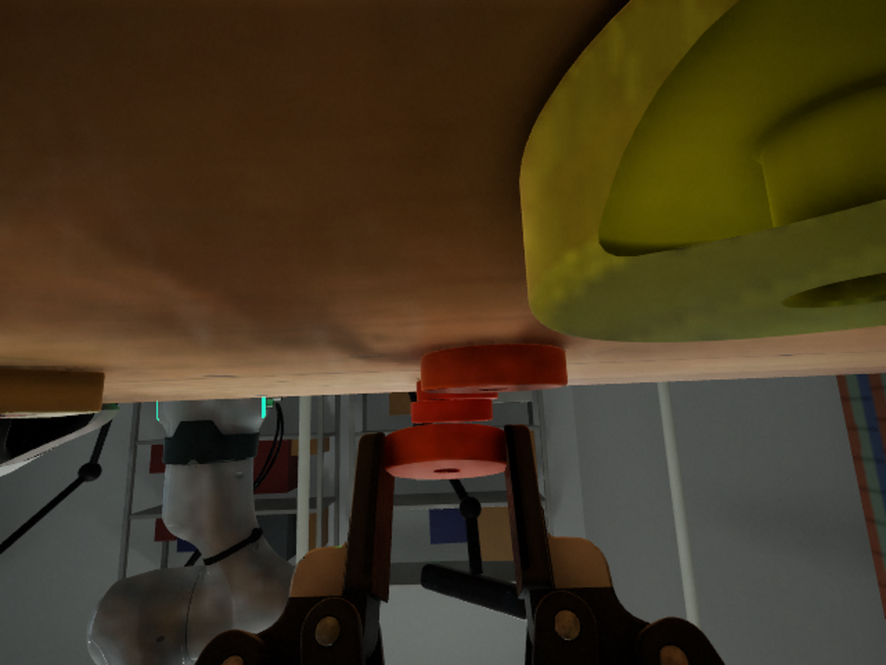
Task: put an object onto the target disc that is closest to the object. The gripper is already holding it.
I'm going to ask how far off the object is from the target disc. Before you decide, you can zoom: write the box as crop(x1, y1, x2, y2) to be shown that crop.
crop(270, 270, 650, 650)
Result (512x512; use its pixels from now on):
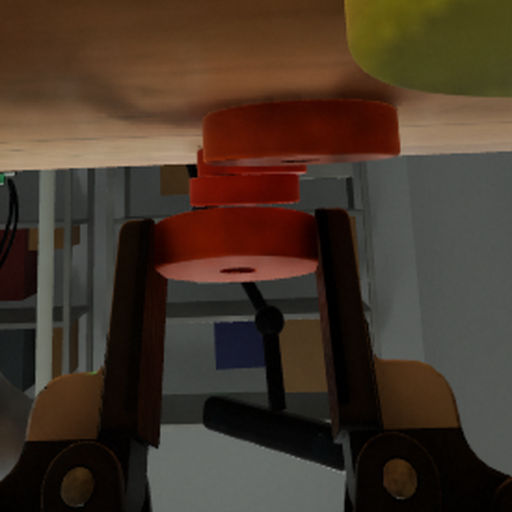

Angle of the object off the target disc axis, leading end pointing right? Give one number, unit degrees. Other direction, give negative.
-1

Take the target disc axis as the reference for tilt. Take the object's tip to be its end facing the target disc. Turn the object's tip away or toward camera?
toward

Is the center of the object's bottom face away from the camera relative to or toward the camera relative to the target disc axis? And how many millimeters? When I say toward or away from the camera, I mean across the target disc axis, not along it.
Can't tell exactly from this view: somewhere between 3 mm toward and 17 mm away. I'd look again from closer, or from another side.
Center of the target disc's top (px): (300, 161)
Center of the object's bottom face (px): (237, 226)
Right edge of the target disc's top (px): (399, 157)
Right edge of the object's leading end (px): (321, 222)
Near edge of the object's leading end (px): (231, 205)
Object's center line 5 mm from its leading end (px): (237, 250)
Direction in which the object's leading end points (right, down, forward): [-0.03, -0.90, 0.44]
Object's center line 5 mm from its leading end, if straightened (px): (237, 250)
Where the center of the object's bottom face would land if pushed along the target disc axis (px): (234, 167)
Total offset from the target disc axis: 20 mm
